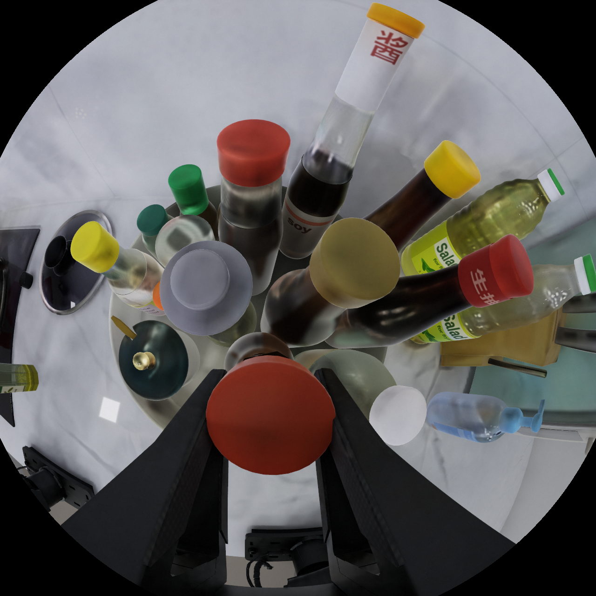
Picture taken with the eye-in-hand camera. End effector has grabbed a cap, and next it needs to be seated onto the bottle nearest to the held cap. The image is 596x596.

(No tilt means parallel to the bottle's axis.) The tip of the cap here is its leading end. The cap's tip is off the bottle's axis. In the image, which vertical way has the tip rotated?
Up
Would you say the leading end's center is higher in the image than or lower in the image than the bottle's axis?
Lower
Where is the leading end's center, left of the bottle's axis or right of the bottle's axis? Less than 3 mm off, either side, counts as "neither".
neither
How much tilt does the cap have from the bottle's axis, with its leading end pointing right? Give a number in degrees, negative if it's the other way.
+3.7
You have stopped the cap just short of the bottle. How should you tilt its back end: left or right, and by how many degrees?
Right, 3.7°
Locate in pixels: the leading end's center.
(270, 405)
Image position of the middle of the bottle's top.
(270, 393)
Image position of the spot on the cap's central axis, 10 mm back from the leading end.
(271, 420)
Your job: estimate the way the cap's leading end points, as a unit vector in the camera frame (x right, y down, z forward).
[-0.13, 0.11, 0.99]
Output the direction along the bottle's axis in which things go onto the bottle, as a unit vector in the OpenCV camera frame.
[-0.19, 0.23, 0.95]
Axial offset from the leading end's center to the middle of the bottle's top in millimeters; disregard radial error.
Can't tell exactly from nearly end-on: about 0 to 10 mm. A look from the side would help.
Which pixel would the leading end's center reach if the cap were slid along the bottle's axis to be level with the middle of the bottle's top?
(270, 404)
